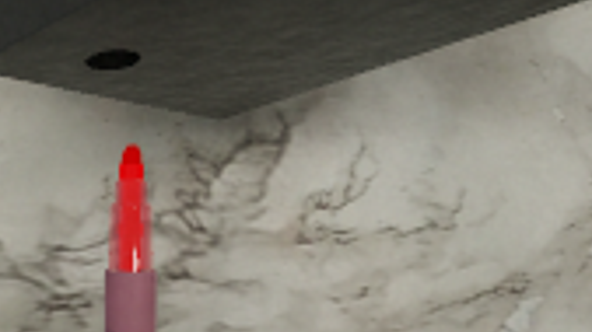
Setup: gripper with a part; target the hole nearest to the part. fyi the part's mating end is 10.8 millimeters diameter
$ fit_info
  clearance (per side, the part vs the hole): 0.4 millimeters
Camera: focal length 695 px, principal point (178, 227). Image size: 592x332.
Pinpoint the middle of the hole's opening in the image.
(113, 60)
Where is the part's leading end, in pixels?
(131, 144)
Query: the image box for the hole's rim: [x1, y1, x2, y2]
[85, 49, 140, 70]
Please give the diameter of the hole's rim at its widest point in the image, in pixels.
56 px
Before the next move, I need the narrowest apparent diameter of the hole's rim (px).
20 px
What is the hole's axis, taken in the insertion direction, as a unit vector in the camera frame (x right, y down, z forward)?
[-0.12, -0.99, 0.11]
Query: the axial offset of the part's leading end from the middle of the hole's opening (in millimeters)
18.1 mm
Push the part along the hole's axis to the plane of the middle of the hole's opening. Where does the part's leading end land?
(121, 59)
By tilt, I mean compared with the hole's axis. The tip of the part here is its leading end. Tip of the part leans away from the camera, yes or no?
No
